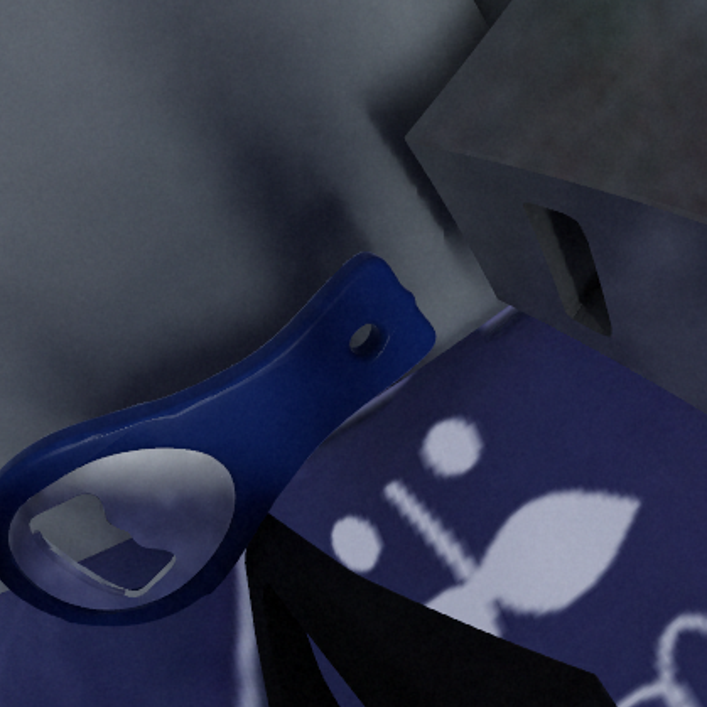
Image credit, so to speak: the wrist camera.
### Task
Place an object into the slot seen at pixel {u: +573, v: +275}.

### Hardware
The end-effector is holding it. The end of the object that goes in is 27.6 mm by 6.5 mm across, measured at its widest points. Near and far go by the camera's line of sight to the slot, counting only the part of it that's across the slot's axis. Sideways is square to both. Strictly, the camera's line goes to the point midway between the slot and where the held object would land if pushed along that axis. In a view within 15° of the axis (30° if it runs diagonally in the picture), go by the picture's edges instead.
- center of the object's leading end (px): (408, 290)
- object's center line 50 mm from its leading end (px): (192, 478)
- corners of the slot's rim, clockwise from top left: (520, 199), (580, 219), (615, 341), (567, 316)
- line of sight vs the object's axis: 80°
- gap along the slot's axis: 21.4 mm
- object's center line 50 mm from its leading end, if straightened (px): (208, 504)
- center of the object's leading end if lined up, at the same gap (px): (503, 373)
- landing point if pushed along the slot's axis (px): (479, 200)
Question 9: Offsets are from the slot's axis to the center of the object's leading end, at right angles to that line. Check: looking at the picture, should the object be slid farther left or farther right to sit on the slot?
Farther right
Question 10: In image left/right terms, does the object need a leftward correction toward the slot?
No
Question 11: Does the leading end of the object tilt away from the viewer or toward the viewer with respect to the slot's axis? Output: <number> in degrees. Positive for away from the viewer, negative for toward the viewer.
-3
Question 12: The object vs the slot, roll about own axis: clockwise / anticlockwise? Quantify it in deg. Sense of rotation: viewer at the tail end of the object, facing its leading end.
anticlockwise, 11°
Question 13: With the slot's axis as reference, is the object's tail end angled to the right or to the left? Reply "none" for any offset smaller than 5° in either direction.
left
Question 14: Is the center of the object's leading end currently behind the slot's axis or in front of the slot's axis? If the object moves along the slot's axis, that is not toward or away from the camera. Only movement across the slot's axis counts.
behind
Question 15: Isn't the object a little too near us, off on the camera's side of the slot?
No
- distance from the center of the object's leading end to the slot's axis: 21.7 mm
